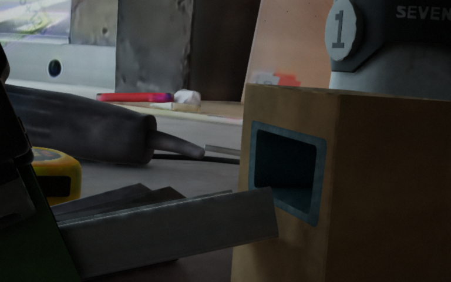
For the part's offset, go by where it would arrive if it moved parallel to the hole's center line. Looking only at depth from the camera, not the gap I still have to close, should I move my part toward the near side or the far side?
Toward the near side.

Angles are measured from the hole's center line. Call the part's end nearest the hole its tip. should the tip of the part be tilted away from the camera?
yes

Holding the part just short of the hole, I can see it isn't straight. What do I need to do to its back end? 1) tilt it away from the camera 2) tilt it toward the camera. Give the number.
2

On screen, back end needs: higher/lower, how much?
Higher, 12°

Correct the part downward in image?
No

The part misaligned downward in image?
Yes
